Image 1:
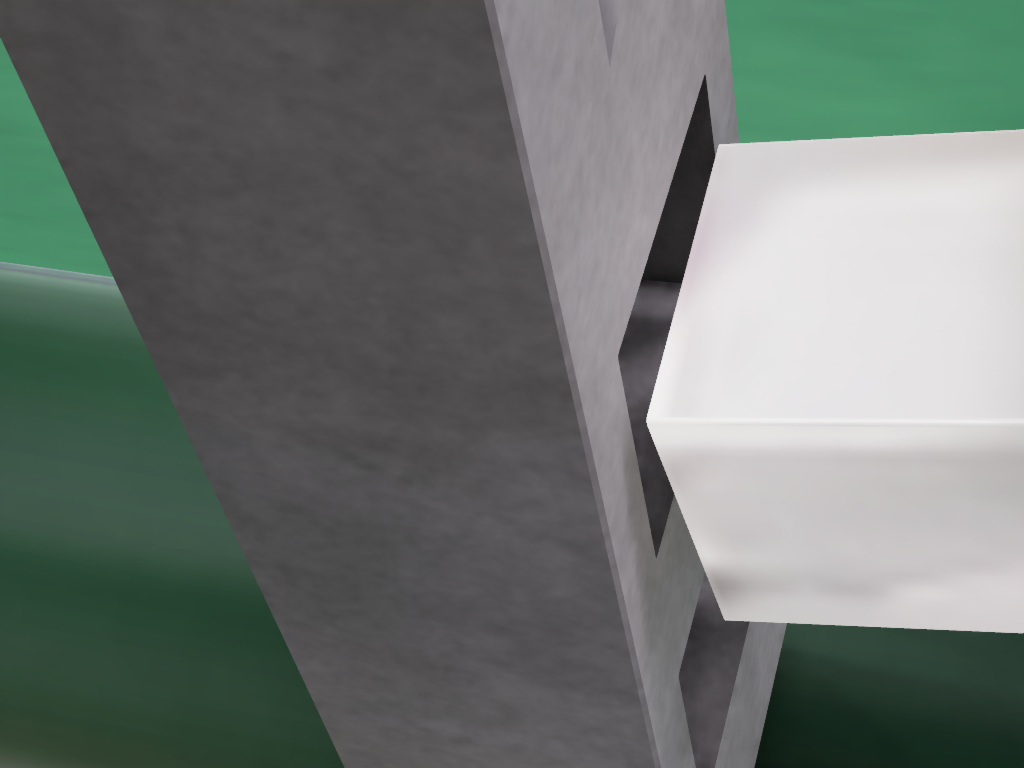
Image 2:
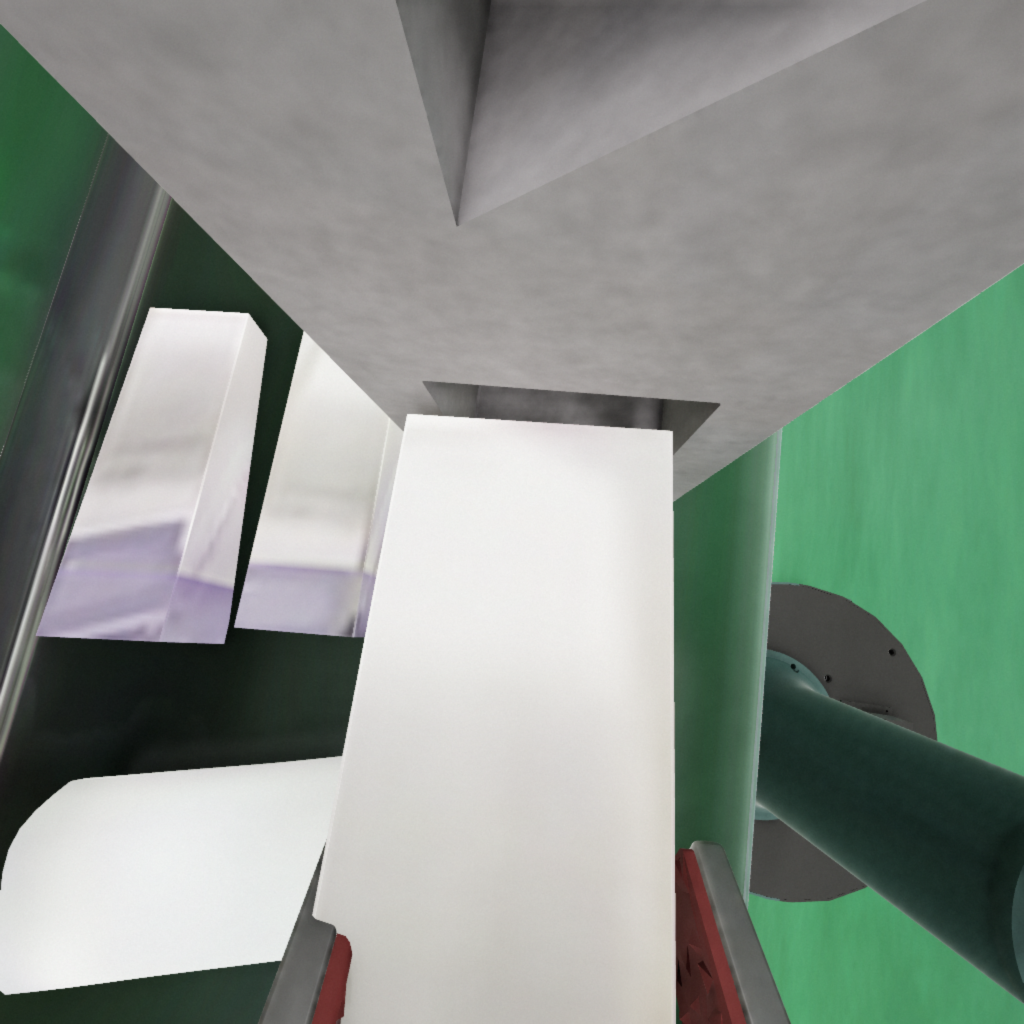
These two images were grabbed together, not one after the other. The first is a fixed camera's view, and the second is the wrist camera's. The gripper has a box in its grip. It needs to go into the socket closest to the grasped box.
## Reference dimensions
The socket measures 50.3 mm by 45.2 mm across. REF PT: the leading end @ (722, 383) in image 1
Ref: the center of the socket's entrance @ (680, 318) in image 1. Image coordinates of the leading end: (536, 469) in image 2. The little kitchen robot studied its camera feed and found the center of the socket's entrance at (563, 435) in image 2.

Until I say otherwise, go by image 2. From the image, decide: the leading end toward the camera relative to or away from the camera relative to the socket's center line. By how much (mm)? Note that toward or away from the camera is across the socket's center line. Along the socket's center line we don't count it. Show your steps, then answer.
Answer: Image 2: leading end at (536, 469), socket at (563, 435)
Image 1: leading end at (722, 383), socket at (680, 318)
Let g be the gap along the axis, d the offset away from image 2's camera, and s the offset to the right in image 2
s ≈ -5.1 mm
In image 2 it looks 8.2 mm out along the axis: 0.95 g + 0.32 d + 0.01 s = 8.2
In image 1 it looks 8.2 mm across the axis (down is positive): 0.66 d - 0.75 s = 8.2
Solving: g = 6.5 mm, d = 6.6 mm
Answer: away, 6.6 mm
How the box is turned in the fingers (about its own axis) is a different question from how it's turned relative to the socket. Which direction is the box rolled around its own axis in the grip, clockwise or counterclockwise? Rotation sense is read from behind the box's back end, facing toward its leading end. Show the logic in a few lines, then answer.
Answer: Across its leading end, its midline runs from (431, 461) to (645, 477)
Square in the fingers, that would run from (429, 456) to (641, 482)
So it's rolled about 7° counterclockwise
Answer: counterclockwise
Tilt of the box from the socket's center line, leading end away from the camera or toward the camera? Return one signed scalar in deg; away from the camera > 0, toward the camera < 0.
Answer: 9
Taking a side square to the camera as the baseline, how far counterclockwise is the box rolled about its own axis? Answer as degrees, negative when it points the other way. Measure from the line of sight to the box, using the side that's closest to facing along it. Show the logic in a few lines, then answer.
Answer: Across its leading end, its midline runs from (431, 461) to (645, 477)
Square to the camera, that would run from (431, 460) to (644, 478)
So it's rolled about 2° counterclockwise
Answer: 2
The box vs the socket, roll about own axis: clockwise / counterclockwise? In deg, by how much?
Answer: clockwise, 1°
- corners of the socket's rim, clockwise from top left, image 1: (705, 72), (730, 288), (656, 559), (617, 356)
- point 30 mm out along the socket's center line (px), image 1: (899, 342)
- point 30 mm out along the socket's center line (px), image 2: (548, 573)
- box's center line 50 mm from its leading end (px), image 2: (515, 702)
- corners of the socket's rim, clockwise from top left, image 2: (421, 380), (722, 403), (658, 471), (469, 454)
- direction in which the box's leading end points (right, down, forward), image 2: [0.10, -0.95, 0.29]
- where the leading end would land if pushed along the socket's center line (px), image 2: (539, 442)
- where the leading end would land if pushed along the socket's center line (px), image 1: (676, 377)
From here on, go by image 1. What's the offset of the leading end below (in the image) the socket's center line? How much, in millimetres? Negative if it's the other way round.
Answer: 8.2
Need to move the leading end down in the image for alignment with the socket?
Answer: no
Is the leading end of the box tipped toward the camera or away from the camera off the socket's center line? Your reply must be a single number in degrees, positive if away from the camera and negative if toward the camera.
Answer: 6
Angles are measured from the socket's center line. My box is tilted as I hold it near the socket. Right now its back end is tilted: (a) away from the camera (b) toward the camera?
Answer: b
